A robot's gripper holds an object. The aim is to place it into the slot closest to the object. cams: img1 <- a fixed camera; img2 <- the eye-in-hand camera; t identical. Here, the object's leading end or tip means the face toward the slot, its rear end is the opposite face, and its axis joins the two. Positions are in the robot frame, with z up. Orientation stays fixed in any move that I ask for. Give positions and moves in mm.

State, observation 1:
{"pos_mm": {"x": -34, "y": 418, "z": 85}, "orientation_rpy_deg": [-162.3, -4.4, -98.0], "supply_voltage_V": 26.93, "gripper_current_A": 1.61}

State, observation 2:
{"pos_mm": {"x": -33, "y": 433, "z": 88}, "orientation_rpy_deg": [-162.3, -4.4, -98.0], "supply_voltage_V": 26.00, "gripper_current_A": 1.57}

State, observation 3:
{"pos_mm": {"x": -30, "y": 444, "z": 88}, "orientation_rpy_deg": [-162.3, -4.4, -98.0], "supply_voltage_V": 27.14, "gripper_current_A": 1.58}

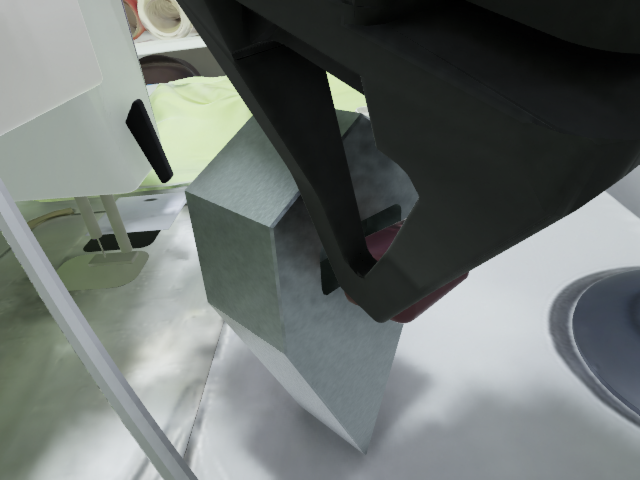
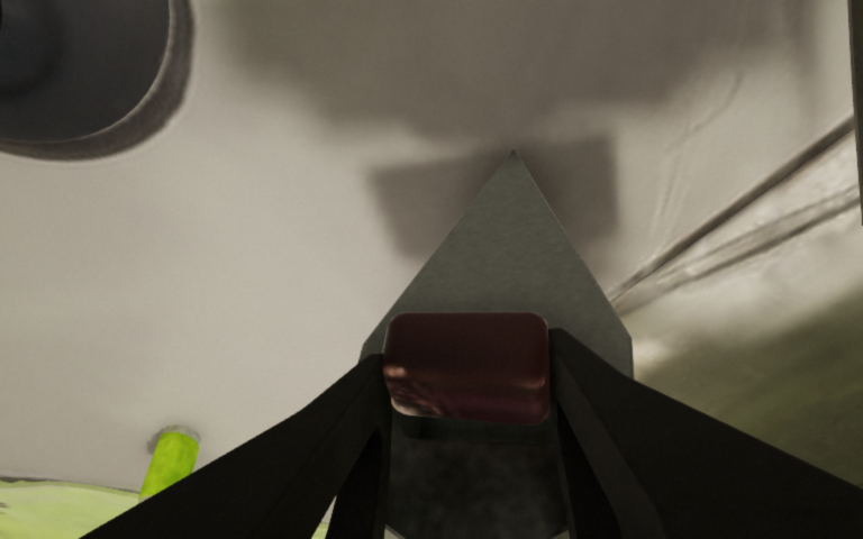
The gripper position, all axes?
{"x": -30, "y": 444, "z": 88}
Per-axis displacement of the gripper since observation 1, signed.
{"x": 4, "y": 26, "z": 3}
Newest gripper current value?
1.58 A
